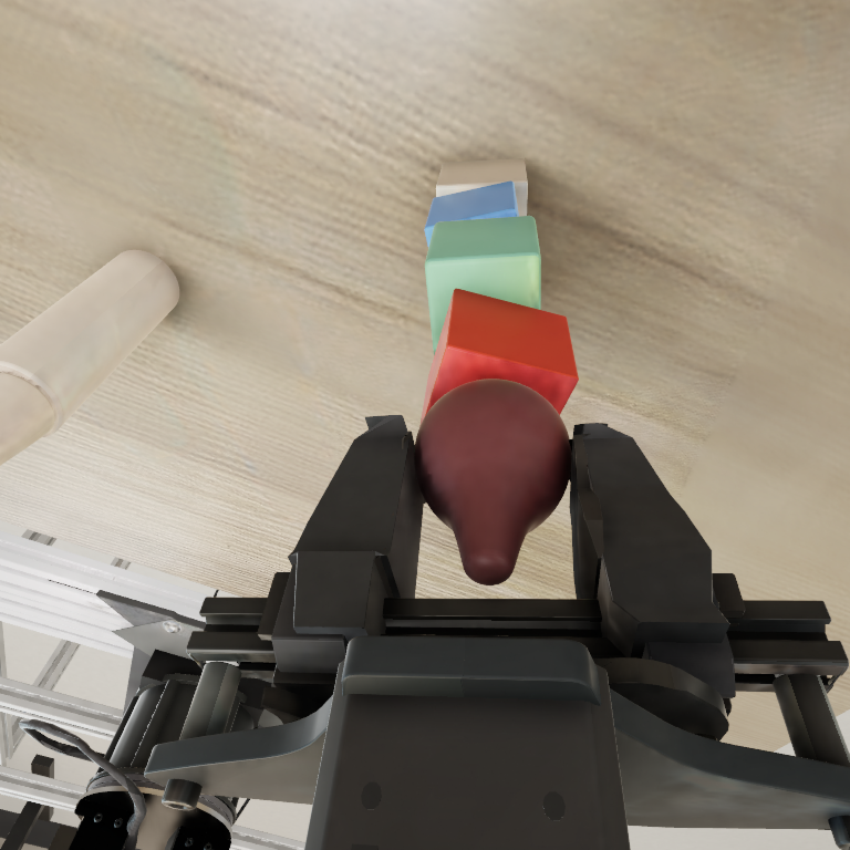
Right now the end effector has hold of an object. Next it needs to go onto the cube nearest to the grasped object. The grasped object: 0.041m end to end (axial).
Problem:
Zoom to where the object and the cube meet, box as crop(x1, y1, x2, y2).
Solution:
crop(310, 320, 670, 680)
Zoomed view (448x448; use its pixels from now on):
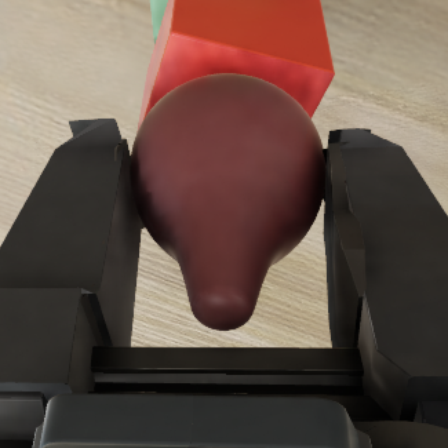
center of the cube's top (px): [228, 117]
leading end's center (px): [227, 141]
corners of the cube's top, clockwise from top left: [170, 29], [337, 73], [278, 194], [130, 157]
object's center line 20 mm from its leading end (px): [225, 215]
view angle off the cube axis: 36°
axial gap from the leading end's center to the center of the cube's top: 0.007 m
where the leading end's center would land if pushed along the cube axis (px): [227, 118]
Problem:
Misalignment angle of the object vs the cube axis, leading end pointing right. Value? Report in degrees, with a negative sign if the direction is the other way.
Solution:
1
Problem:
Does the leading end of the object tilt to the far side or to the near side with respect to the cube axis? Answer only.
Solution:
far side
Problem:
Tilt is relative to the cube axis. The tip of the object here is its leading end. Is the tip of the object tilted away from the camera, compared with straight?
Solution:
Yes
